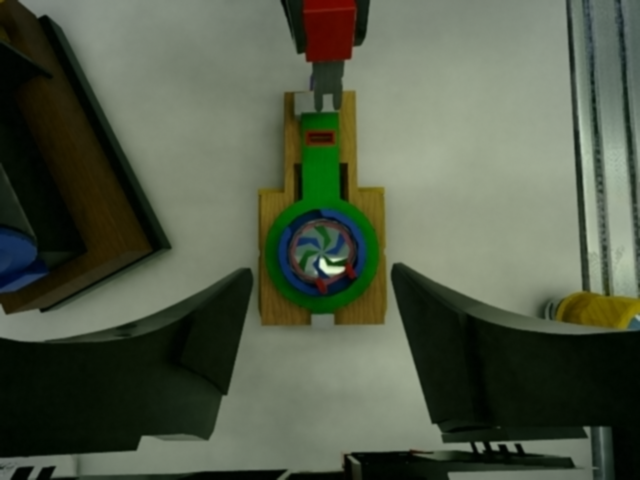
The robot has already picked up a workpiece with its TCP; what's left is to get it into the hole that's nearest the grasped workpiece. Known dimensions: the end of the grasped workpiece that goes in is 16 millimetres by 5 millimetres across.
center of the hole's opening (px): (320,138)
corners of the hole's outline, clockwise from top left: (308,134), (331,133), (332,142), (308,142)
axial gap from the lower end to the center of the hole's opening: 37 mm
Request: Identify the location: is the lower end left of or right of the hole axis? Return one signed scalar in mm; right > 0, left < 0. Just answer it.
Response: 5
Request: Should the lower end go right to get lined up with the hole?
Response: no
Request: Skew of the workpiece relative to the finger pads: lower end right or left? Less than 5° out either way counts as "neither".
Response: neither
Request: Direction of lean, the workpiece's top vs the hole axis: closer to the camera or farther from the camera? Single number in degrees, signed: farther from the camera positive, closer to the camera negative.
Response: 17
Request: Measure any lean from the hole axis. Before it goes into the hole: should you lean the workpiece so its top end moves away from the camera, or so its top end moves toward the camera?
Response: toward
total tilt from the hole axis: 17°
